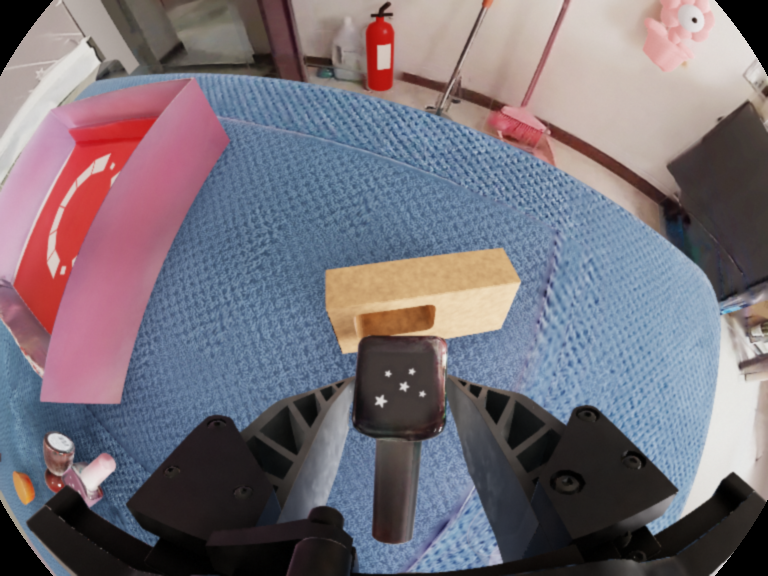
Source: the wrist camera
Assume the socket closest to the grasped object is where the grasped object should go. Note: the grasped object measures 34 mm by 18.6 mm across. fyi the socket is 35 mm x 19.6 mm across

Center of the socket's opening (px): (395, 322)
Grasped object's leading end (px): (404, 341)
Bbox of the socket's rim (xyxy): [351, 303, 436, 339]
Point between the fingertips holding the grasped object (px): (400, 381)
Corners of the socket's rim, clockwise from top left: (351, 315), (436, 303), (433, 329), (358, 339)
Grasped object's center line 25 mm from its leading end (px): (401, 404)
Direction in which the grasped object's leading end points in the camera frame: [0.06, -0.90, 0.43]
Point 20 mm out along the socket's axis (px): (402, 364)
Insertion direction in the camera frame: [-0.13, -0.75, 0.64]
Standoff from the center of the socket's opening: 12.4 mm
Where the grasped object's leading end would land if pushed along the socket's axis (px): (399, 316)
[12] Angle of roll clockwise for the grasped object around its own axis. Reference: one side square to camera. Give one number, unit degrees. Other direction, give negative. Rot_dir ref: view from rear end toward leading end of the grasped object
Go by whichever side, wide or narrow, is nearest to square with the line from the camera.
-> -7.8
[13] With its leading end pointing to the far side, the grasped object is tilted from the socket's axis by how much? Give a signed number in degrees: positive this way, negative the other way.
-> -13.5
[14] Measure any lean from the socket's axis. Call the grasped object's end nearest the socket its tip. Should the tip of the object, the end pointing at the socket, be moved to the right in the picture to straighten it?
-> No
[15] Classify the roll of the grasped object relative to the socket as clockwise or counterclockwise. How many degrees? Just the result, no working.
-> 7.8 degrees counterclockwise
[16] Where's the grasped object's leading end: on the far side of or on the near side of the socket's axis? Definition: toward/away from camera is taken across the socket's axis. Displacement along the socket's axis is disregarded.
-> Near side
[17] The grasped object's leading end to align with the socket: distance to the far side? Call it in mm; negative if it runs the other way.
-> 4.2
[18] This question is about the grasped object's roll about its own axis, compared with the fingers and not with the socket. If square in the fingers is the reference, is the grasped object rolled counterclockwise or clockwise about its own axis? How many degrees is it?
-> 8.1 degrees counterclockwise
